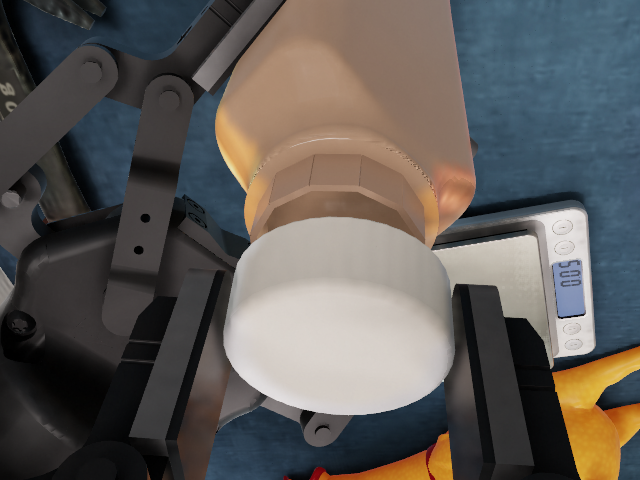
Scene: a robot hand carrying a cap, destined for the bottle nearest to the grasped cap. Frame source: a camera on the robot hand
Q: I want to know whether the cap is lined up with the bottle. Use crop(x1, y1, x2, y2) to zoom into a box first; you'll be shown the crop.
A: crop(150, 80, 530, 460)
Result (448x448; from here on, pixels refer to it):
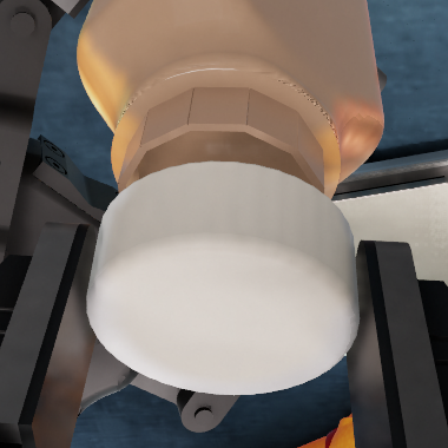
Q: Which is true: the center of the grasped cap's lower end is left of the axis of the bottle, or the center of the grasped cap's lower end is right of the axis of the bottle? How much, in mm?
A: Right, 1.6 mm
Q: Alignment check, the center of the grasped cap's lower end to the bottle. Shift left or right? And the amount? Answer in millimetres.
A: Left, 1.6 mm
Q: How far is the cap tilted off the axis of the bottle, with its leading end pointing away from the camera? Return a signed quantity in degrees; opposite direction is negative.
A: -7
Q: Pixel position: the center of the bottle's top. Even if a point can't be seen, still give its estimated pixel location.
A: x=220, y=206
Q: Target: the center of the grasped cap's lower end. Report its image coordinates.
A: x=226, y=248
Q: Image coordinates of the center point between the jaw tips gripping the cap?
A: x=221, y=297
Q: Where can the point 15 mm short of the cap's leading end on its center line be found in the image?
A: x=220, y=329
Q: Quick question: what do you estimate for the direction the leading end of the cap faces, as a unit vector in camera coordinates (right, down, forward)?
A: [0.08, -0.74, 0.67]
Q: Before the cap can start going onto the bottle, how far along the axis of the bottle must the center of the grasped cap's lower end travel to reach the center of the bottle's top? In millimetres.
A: 9.7 mm
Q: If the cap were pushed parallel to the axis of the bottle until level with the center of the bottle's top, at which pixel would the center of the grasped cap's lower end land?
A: x=230, y=208
